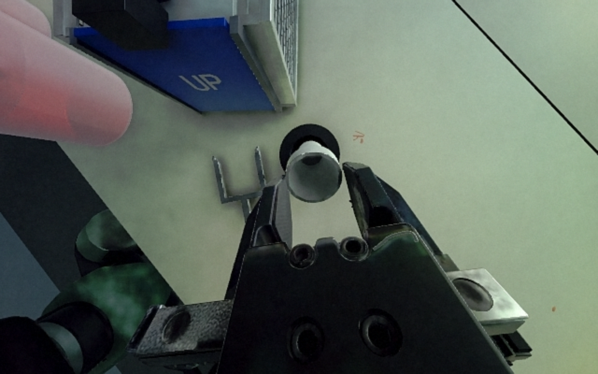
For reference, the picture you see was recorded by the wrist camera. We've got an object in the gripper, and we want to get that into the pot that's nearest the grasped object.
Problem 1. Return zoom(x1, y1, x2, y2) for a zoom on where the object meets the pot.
zoom(250, 90, 370, 210)
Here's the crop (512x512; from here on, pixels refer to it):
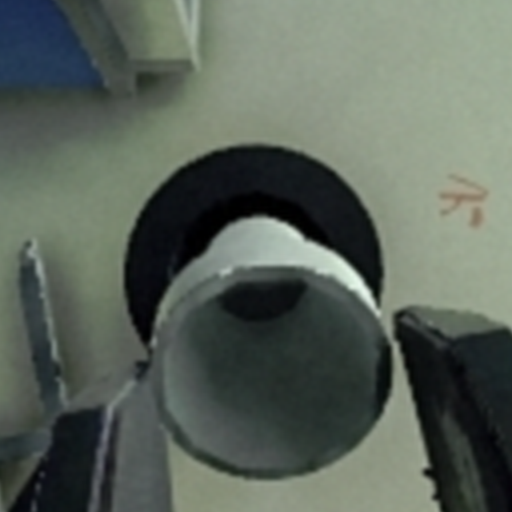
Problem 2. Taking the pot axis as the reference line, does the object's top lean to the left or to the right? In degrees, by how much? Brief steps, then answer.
Leading end at (257, 271)
30 mm back along its center line: (265, 337)
If it were straight, that would be at (249, 241)
The difference has a component of 15.3 px to the right
At about 6.81 px/mm, that's 15.3 / 6.81 = 2.2 mm
Its top leans asin(2.2 / 30) = 4° that way, so its leading end points to the left
Answer: 4° right
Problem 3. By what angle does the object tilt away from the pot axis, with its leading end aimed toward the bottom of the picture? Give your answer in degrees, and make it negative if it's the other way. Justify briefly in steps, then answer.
Leading end at (257, 271)
30 mm back along its center line: (265, 337)
If it were straight, that would be at (249, 241)
The difference has a component of 93.9 px toward the bottom of the picture
At about 6.78 px/mm, that's 93.9 / 6.78 = 13.8 mm
Its top leans asin(13.8 / 30) = 27° that way, so its leading end points toward the top of the picture
Answer: -27
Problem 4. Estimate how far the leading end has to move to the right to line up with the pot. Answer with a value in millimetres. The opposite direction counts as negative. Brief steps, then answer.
Leading end at (257, 271), pot at (251, 274)
Gap along the axis ≈ 7.7 mm
Pushed straight in, it lands at (259, 276)
Its miss has a component of 8.3 px to the right
Scale that way ≈ 5.22 px/mm
Offset = 8.3 / 5.22 = 1.6 mm
Answer: -1.6
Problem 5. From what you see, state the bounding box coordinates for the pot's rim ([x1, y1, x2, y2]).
[173, 195, 330, 352]
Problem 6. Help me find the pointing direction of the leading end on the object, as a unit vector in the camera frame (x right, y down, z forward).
[0.02, -0.49, 0.87]
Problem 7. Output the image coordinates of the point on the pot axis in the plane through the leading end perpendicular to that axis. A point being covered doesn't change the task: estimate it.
(249, 268)
